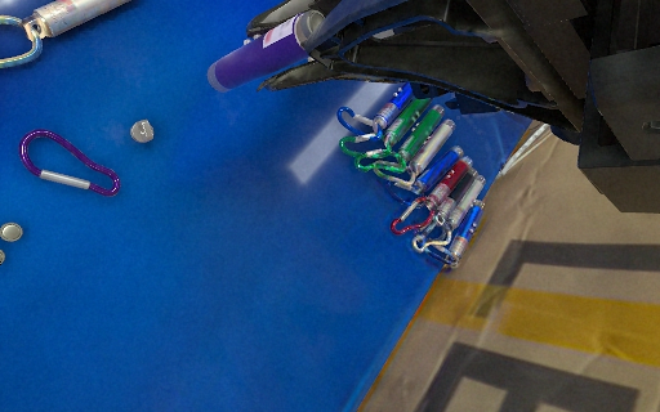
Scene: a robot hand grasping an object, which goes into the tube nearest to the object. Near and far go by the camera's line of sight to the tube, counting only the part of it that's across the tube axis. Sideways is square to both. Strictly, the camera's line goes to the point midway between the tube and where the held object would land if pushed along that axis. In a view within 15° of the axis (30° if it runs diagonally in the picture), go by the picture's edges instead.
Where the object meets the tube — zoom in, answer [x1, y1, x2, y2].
[240, 0, 370, 130]
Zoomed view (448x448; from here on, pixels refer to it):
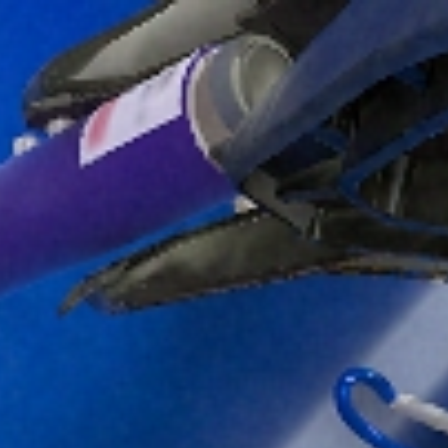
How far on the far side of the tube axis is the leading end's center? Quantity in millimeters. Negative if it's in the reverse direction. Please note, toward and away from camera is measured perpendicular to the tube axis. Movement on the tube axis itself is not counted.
-0.7
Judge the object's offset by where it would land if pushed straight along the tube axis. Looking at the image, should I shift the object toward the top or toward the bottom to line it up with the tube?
Shift it toward the bottom of the image.
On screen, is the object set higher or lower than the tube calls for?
higher
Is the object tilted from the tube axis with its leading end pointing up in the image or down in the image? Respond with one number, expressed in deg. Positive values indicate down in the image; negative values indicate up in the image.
-5
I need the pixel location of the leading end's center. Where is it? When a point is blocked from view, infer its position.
(244, 93)
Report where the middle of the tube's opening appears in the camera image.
(241, 116)
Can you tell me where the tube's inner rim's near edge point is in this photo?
(201, 137)
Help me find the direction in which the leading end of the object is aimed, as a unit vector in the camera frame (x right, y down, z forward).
[-0.71, -0.02, 0.71]
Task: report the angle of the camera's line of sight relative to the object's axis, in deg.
46
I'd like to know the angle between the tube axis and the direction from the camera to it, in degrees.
42
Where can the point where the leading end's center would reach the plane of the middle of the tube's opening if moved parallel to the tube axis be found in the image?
(228, 101)
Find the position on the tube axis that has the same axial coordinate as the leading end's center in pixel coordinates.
(257, 107)
